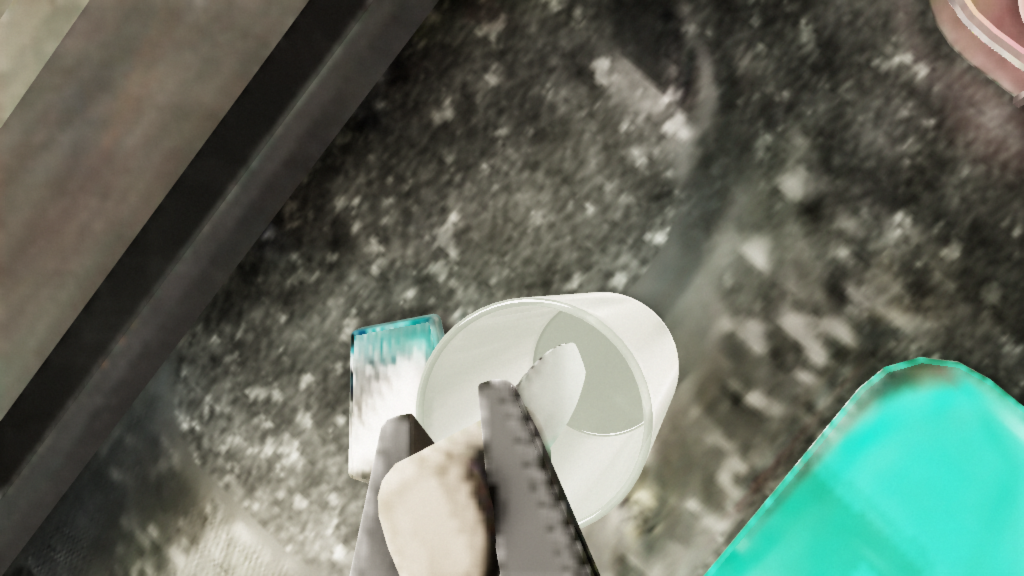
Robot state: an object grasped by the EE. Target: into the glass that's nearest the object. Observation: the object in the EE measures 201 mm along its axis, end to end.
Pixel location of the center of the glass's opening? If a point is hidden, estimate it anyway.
(530, 418)
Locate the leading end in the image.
(578, 358)
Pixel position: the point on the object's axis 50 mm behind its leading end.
(562, 370)
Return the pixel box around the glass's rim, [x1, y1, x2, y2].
[424, 306, 642, 529]
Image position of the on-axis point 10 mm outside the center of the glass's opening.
(522, 423)
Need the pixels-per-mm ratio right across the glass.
3.5
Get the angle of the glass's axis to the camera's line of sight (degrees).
15.4 degrees
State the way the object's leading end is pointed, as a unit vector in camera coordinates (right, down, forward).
[0.13, 0.01, 0.99]
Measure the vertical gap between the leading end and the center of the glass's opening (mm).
2 mm
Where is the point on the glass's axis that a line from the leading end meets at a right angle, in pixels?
(529, 419)
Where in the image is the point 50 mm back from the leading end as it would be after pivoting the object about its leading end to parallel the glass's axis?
(539, 379)
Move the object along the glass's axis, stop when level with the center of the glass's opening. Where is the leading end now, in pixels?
(580, 358)
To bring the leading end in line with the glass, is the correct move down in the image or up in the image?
Down
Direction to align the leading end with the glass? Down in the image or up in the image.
Down
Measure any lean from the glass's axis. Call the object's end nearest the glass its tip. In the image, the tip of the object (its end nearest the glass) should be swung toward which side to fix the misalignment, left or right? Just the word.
right
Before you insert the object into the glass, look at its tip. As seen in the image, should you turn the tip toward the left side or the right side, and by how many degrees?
The right side, 6.0 degrees
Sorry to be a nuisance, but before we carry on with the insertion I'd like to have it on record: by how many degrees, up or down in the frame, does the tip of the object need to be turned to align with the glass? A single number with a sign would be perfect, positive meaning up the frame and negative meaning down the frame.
+2.5°
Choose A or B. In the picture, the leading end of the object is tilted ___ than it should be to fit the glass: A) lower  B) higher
A
